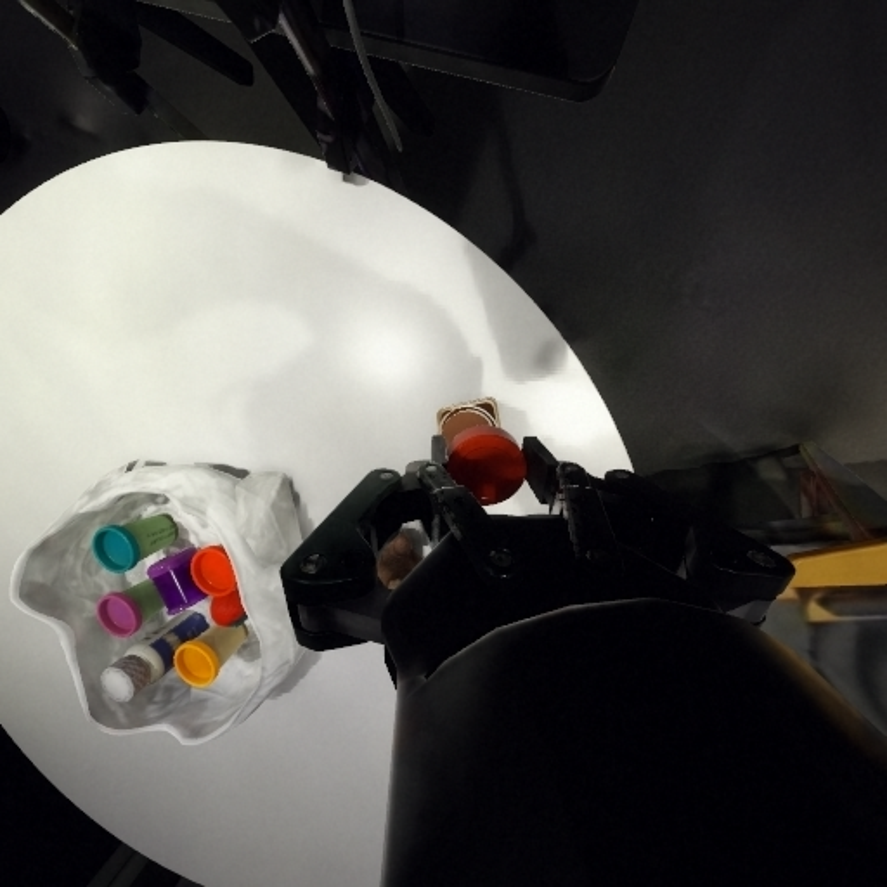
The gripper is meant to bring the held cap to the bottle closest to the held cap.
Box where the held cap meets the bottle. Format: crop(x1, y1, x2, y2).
crop(390, 360, 570, 540)
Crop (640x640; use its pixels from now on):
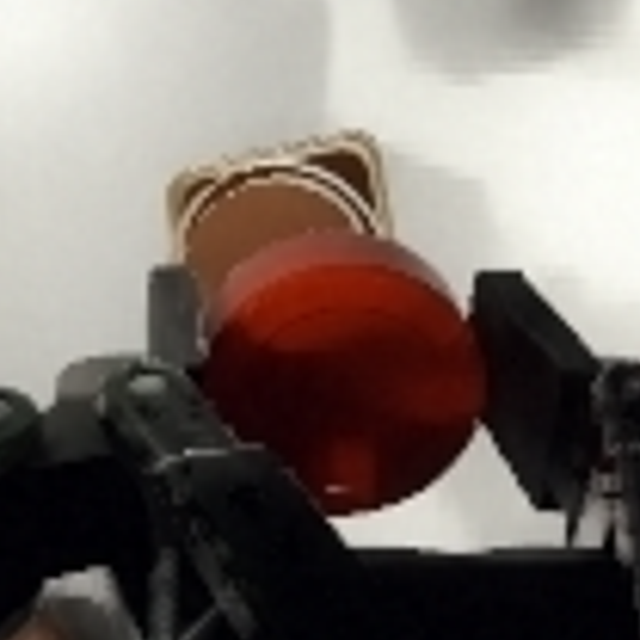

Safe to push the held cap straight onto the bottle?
Not yet. Tilt the held cap's rear end 9° left and 15° up in the image, pivoting on its leading end. Move the held cap 10.3 mm left and 11.5 mm up in the image. Then guide it straight on.

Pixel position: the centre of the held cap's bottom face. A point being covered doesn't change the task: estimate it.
x=331, y=356

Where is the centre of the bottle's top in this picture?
x=275, y=275

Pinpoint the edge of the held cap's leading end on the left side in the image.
x=195, y=361

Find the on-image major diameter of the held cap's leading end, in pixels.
271 px

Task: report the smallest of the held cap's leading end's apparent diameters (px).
238 px

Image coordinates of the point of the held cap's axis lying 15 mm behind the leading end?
x=345, y=401

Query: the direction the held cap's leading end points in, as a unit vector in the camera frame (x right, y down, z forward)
[-0.02, -0.41, 0.91]

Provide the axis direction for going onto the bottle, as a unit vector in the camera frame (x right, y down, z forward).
[0.15, -0.16, 0.98]

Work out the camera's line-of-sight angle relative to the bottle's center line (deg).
9°

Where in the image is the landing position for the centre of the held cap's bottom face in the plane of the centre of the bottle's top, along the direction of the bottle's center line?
x=333, y=341

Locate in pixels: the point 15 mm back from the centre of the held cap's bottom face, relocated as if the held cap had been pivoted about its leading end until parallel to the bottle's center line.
x=328, y=377
